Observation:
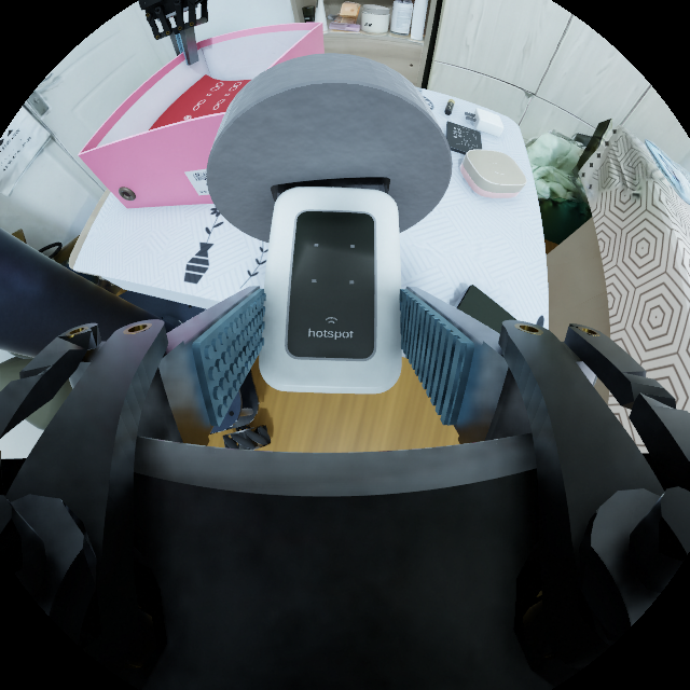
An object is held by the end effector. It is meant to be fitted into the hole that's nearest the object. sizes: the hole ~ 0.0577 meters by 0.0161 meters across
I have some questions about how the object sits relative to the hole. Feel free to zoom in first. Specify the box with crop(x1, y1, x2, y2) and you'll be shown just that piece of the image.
crop(160, 80, 530, 450)
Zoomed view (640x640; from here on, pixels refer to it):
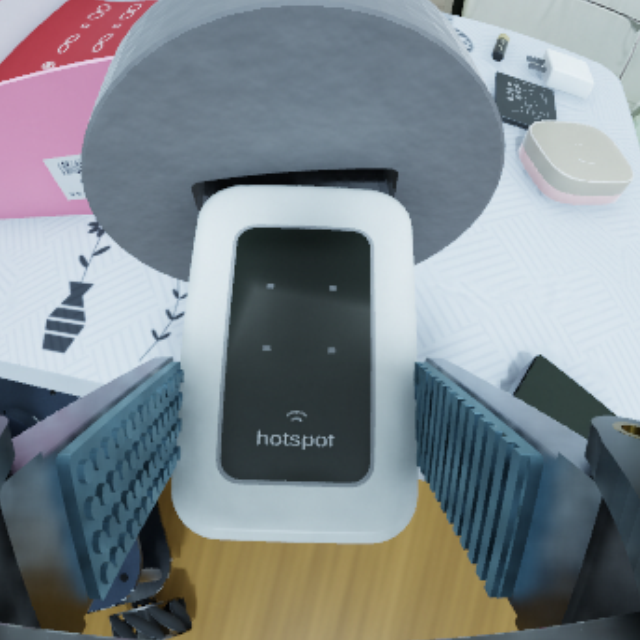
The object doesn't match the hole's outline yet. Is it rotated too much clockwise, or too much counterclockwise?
It's rotated too much clockwise.
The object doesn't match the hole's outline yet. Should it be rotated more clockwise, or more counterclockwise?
It should be rotated more counterclockwise.
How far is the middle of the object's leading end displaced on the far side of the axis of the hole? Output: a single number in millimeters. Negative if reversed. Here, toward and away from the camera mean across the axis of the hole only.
0.2
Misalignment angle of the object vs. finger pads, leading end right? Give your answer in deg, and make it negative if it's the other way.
2
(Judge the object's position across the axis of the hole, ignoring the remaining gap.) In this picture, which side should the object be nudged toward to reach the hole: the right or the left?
It should be nudged toward the left.
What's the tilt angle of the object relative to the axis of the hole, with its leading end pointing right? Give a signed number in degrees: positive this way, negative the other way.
6
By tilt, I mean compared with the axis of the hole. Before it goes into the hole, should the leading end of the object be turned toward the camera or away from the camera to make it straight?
away
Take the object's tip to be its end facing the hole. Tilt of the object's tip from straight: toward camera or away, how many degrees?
Toward, 6°
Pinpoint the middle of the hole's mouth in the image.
(295, 190)
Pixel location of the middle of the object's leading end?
(306, 197)
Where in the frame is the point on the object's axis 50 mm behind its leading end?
(298, 363)
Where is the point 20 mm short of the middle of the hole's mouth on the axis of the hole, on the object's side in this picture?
(299, 244)
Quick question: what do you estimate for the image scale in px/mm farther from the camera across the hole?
2.3
